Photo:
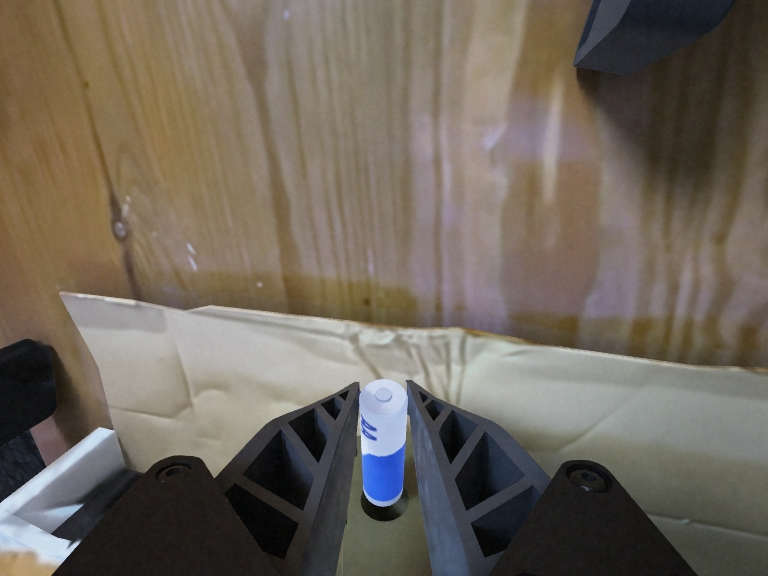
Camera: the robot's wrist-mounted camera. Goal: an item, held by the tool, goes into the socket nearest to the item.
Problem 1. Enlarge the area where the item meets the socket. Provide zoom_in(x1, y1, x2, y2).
zoom_in(290, 310, 500, 520)
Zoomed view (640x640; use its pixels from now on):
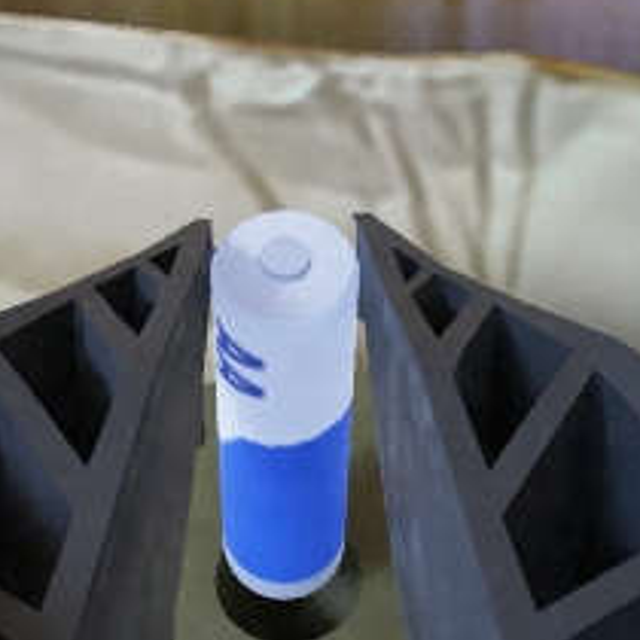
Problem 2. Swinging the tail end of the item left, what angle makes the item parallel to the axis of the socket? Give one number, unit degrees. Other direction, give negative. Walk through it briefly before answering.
Leading end at (283, 541)
30 mm back along its center line: (284, 384)
If it were straight, that would be at (279, 337)
The difference has a component of 4.1 px right
At about 9.28 px/mm, that's 4.1 / 9.28 = 0.4 mm
Its tail end leans asin(0.4 / 30) = 1° that way, so its leading end points left
=> +1
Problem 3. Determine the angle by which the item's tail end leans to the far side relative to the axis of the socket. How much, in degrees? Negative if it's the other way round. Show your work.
If it were straight, the item would be seen about 42° from end-on
It's seen about 29° from end-on
Its tail end leans 42 - 29 = 13° to the near side, so its leading end points to the far side
=> -13
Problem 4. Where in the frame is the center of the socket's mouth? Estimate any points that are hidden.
(288, 576)
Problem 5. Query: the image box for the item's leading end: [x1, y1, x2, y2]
[223, 484, 344, 603]
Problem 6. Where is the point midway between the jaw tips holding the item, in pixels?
(286, 292)
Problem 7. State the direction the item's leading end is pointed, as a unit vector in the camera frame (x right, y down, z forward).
[0.00, 0.84, 0.55]
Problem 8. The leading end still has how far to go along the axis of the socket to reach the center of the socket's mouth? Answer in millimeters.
5.5 mm
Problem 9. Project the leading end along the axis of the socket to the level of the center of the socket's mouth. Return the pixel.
(284, 576)
